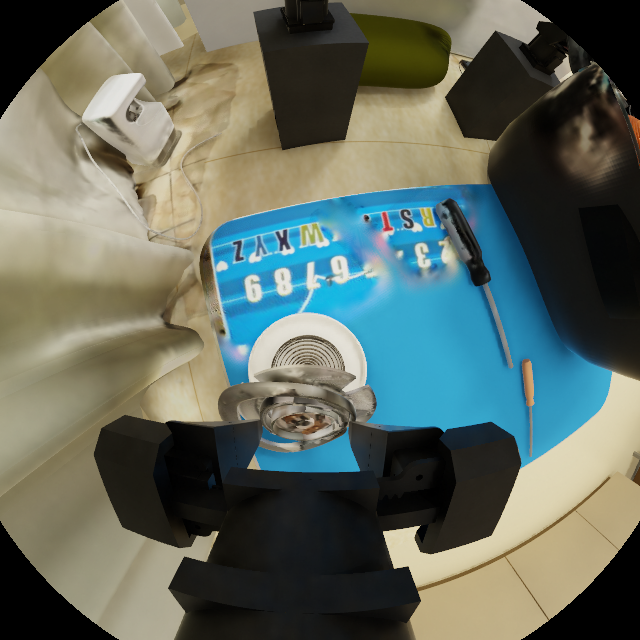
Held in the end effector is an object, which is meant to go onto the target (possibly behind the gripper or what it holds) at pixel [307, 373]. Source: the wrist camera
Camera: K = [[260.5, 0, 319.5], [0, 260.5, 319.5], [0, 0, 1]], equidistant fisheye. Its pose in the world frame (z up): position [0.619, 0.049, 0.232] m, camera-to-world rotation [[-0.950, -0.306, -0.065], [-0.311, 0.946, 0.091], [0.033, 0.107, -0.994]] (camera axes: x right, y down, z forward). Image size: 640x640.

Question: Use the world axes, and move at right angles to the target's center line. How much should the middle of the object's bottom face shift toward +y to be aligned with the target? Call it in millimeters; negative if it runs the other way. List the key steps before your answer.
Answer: Move to the right ≈ 0.2 mm, along [-0.97, -0.26, 0.00]
Move further from the camera ≈ -9.8 mm, along [-0.26, 0.97, 0.00]
y: 0.2 × -0.26 + -9.8 × 0.97 = -9.6 mm
So: -9.6
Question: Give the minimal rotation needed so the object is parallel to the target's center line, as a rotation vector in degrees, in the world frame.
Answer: [33, 10, 0]
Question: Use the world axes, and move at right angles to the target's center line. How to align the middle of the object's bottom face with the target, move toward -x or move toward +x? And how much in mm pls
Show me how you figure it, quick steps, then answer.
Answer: Move to the right ≈ 0.2 mm, along [-0.97, -0.26, 0.00]
Move further from the camera ≈ -9.8 mm, along [-0.26, 0.97, 0.00]
x: 0.2 × -0.97 + -9.8 × -0.26 = 2.4 mm
So: +x, 2.4 mm
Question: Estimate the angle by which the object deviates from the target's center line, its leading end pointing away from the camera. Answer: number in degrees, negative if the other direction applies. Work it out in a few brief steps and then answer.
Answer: Leading end at (305, 408)
10 mm back along its center line: (305, 421)
If it were straight, that would be at (305, 415)
The difference has a component of 7.2 px further from the camera
At about 1.27 px/mm, that's 7.2 / 1.27 = 5.7 mm
Its back end leans asin(5.7 / 10) = 35° that way, so its leading end points nearer to the camera
So: -35
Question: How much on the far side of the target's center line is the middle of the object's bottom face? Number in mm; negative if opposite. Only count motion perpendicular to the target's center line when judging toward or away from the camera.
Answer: 9.8
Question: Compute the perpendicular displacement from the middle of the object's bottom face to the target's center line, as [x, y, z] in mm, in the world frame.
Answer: [2.4, -9.6, 0.0]
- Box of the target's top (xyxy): [248, 313, 366, 426]
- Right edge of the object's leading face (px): (374, 409)
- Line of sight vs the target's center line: 18 degrees
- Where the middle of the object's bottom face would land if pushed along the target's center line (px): (306, 384)
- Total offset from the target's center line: 9.8 mm
